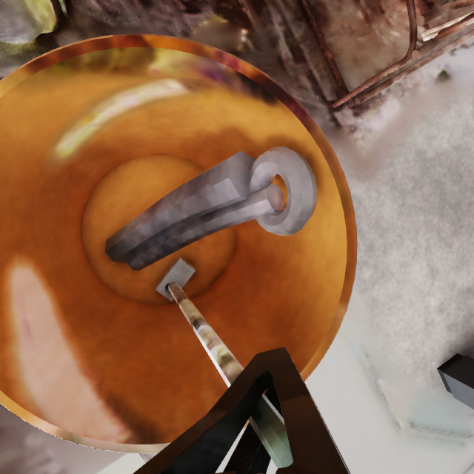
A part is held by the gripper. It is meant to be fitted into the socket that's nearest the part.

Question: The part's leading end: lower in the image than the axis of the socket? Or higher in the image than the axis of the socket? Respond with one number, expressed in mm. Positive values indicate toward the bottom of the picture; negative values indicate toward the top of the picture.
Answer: -2
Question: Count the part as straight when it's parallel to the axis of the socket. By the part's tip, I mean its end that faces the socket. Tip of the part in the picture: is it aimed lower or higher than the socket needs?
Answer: higher
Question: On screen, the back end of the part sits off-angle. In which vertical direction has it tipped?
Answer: Down
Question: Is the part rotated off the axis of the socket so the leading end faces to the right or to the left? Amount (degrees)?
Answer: left, 7°
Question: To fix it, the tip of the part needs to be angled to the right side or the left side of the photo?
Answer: It needs to be angled to the right side.
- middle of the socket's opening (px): (170, 288)
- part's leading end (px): (173, 286)
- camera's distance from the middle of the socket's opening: 32.3 cm
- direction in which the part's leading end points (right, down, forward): [-0.35, -0.07, 0.94]
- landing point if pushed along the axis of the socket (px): (173, 286)
